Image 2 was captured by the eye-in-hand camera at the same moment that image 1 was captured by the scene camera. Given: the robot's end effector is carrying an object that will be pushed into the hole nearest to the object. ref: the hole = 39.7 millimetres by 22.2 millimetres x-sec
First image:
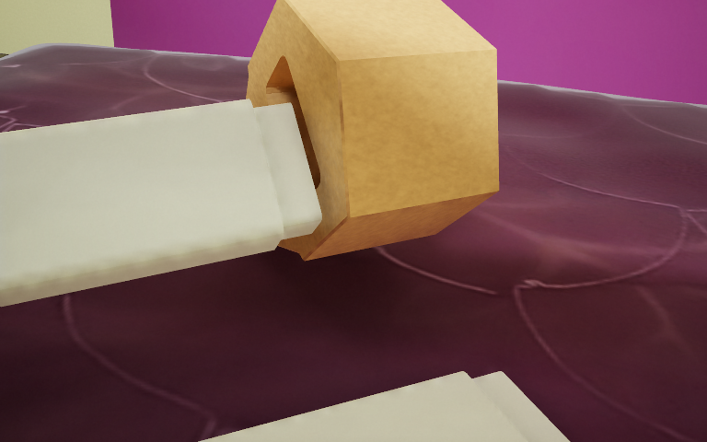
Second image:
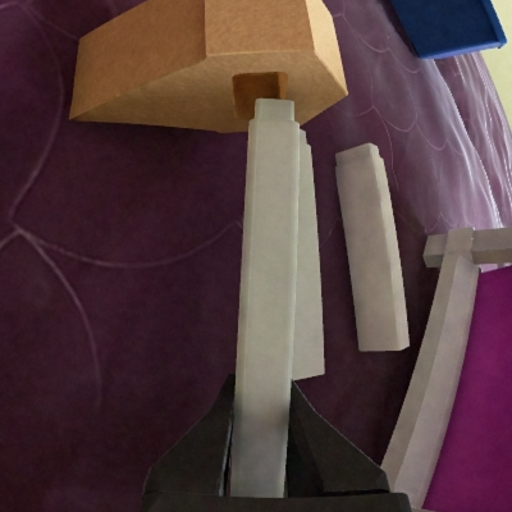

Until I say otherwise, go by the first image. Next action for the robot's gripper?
Tilt the object's tail end 6° toward the camera, pivoting on its leading end. Shift the object 10.5 mm up in the image and 10.6 mm away from the camera. Then slide it straight in.

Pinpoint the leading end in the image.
(300, 169)

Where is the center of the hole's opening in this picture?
(291, 132)

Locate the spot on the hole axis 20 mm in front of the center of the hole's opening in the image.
(223, 140)

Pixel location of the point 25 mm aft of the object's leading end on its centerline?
(209, 184)

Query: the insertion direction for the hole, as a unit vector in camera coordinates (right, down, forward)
[0.89, -0.16, 0.43]

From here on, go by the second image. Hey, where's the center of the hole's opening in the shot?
(259, 97)

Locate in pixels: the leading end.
(272, 117)

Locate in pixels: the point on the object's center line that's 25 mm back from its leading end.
(270, 168)

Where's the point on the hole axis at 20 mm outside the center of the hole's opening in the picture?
(263, 139)

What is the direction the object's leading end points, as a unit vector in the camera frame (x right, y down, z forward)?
[0.05, -0.99, 0.11]

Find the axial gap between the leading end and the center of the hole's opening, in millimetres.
3.0 mm

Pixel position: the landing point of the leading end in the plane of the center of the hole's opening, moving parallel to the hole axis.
(271, 112)

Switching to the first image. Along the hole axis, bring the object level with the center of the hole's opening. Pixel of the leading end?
(310, 167)
